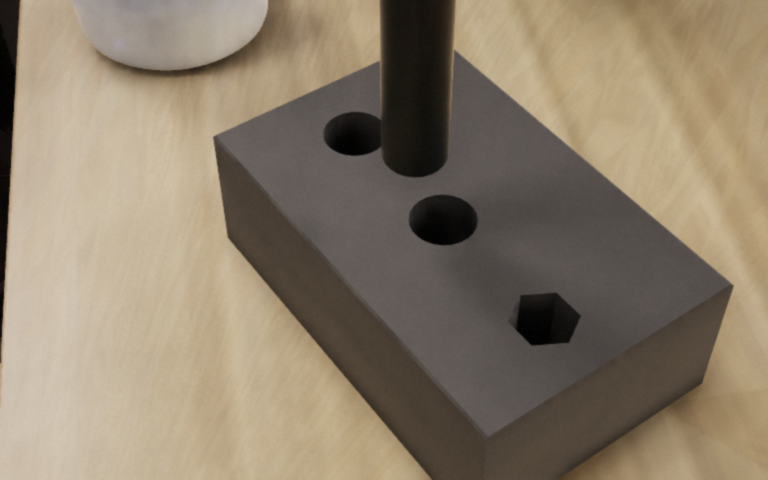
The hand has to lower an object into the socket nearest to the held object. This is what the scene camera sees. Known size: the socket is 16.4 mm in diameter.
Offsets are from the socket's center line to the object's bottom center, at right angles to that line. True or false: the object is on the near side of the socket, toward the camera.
True
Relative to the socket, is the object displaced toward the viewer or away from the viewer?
Toward the viewer
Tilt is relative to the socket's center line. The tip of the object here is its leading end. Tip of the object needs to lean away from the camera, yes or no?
No
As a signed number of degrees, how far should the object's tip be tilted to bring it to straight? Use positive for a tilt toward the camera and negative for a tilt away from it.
+3°
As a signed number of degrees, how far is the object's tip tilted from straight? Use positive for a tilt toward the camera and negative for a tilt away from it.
-3°
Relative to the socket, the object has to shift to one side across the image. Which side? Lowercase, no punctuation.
right
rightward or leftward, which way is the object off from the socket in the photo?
leftward
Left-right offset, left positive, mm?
7.0 mm
